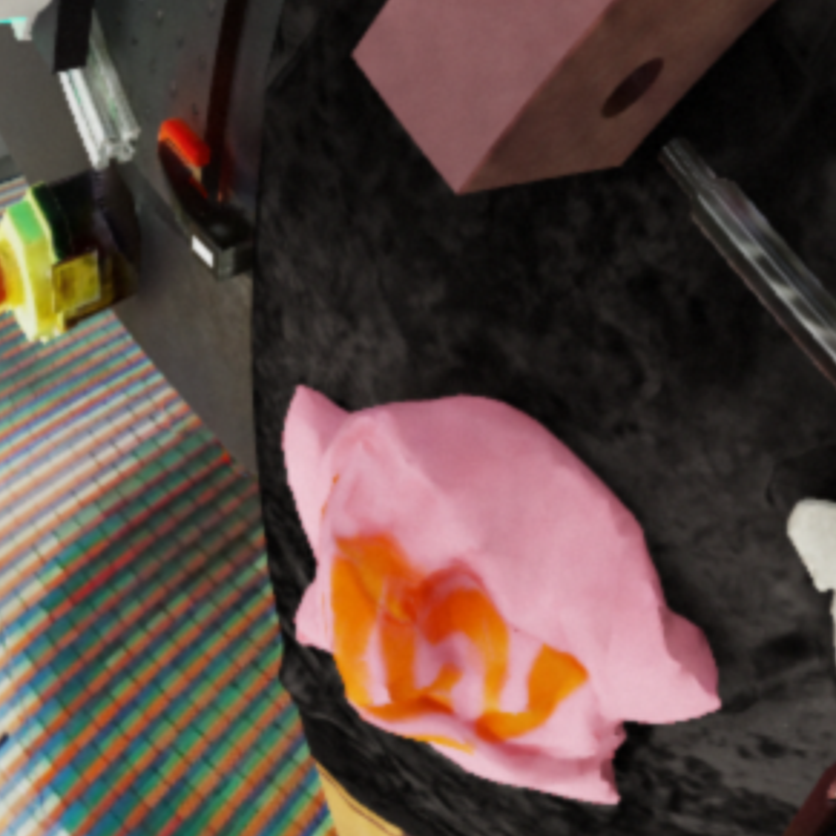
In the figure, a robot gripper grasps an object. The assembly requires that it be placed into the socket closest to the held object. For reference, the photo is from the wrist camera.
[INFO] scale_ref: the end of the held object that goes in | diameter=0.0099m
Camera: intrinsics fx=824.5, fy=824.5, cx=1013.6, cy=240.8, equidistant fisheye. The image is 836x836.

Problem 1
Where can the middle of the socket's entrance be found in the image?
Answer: (632, 88)
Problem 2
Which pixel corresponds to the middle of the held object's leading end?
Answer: (671, 147)
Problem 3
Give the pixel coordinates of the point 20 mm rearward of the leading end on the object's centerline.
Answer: (737, 229)
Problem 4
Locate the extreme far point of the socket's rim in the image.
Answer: (640, 97)
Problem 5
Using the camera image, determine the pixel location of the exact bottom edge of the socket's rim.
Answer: (602, 118)
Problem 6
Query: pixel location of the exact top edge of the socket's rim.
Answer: (663, 59)
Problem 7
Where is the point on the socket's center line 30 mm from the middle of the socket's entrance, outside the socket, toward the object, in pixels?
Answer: (740, 204)
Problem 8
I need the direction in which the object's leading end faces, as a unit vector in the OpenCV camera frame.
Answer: [-0.66, -0.75, -0.03]
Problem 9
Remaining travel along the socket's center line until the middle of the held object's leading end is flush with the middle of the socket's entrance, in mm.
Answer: 13 mm
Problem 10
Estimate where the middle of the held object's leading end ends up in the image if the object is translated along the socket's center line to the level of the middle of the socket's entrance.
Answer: (626, 98)
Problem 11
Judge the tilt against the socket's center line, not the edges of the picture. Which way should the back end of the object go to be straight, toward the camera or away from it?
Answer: Away from the camera, by 6°.
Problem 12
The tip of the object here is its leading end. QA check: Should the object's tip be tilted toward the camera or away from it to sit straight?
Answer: The tip should be tilted 6° toward the camera.
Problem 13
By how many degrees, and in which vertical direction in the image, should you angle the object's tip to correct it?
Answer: 4° down
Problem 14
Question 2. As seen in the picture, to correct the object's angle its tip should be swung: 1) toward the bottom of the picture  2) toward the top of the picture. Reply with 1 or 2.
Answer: 1
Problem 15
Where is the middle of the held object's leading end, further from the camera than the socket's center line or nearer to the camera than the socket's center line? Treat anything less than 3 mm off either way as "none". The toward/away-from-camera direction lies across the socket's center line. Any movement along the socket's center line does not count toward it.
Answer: none
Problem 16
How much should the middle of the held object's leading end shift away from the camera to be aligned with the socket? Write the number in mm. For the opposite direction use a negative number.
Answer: -2
